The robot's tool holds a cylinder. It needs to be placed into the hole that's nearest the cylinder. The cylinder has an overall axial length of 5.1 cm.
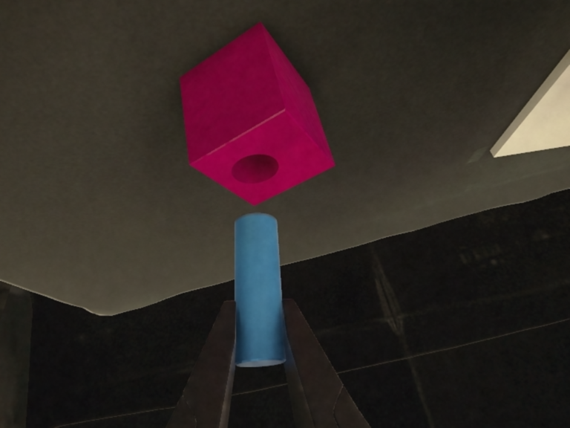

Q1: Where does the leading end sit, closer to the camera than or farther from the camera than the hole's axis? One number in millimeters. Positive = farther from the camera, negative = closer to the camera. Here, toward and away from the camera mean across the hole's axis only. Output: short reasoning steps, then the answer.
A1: Leading end at x=255, y=221, hole at x=255, y=169
Gap along the axis ≈ 28.9 mm
Pushed straight in, it lands at x=244, y=160
Its miss has a component of 10.8 px closer to the camera
Scale that way ≈ 1.42 px/mm
Offset = 10.8 / 1.42 = 7.6 mm
So: -7.6
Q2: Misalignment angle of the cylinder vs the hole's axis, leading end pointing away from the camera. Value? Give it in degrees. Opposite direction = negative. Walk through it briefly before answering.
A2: If it were straight, the cylinder would be seen about 62° from end-on
It's seen about 63° from end-on
Its back end leans 63 - 62 = 1° farther from the camera, so its leading end points closer to the camera
So: -1
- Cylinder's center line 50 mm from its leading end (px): x=261, y=361
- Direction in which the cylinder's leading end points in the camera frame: [-0.07, -0.88, 0.47]
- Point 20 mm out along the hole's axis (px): x=263, y=208
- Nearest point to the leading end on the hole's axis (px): x=267, y=228
